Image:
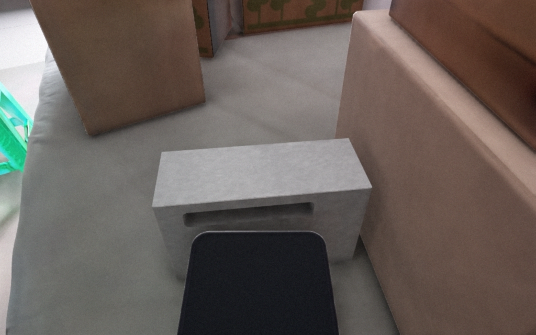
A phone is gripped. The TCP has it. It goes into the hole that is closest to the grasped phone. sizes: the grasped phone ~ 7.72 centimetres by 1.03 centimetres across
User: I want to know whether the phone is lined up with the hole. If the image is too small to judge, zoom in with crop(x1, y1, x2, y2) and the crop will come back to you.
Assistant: crop(90, 65, 360, 335)
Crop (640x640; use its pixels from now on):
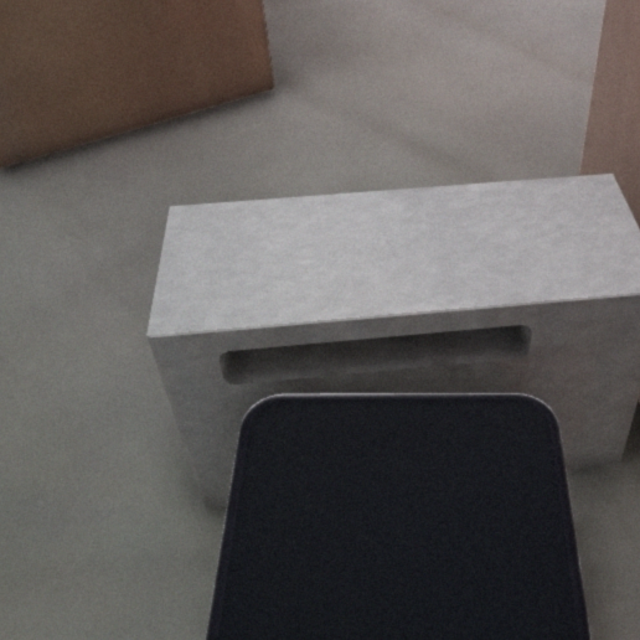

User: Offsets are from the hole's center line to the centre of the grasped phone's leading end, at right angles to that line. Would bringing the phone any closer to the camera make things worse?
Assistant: No

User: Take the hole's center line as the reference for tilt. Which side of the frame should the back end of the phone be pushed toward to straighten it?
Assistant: Right

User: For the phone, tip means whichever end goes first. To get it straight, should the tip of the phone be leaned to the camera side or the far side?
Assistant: Lean it 4° to the far side.

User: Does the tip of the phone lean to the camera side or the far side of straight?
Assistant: It leans to the camera side, by 4°.
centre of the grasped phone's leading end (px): x=400, y=401
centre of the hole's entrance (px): x=378, y=354
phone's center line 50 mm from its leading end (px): x=399, y=606
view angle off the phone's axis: 57°
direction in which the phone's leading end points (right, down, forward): [-0.01, -0.72, 0.69]
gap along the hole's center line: 12 mm
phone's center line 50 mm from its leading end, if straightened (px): x=424, y=597
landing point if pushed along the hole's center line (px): x=396, y=363
